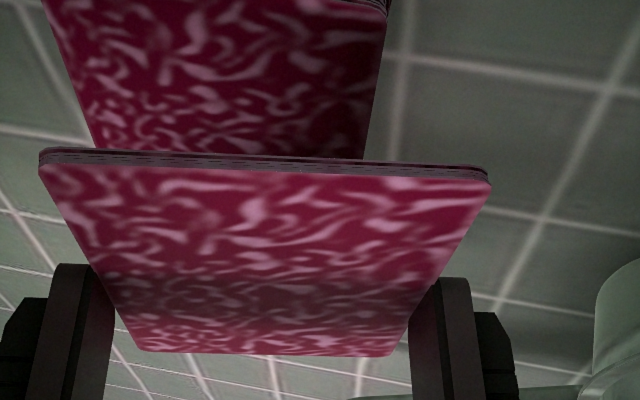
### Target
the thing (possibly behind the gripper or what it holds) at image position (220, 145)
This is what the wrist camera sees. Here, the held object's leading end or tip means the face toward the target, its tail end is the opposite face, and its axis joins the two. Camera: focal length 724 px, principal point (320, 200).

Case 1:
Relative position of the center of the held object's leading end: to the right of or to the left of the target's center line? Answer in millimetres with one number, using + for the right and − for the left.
15
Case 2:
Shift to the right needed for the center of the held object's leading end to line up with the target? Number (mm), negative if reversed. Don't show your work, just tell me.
-15
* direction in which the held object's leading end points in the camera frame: [0.01, -0.89, 0.45]
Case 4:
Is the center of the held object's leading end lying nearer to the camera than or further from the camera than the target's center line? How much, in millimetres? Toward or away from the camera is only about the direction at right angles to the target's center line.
5 mm nearer
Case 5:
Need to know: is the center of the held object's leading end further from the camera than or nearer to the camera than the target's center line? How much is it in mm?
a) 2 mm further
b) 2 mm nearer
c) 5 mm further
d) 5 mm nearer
d
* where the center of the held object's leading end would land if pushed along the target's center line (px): (296, 154)
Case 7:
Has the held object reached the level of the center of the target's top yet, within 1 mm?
no
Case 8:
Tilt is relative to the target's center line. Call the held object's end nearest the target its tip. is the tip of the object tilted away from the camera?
no
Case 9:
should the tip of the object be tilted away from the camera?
yes
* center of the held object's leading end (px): (264, 278)
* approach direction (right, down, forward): [0.19, -0.84, 0.51]
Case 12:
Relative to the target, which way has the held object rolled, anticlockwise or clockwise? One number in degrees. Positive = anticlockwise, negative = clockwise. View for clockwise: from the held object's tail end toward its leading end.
-2
